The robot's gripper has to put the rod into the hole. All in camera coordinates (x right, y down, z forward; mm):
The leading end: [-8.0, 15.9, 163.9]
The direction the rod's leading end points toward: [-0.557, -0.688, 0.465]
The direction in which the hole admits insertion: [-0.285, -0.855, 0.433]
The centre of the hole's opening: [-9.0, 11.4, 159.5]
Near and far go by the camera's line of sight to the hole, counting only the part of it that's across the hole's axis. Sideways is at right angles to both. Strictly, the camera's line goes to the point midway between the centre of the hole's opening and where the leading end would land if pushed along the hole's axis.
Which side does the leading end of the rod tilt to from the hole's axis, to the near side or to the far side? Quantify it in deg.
far side, 5°
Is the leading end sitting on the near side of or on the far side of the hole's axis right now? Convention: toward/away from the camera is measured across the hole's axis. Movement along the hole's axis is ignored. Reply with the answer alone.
far side
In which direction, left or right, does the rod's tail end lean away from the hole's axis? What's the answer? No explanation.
right
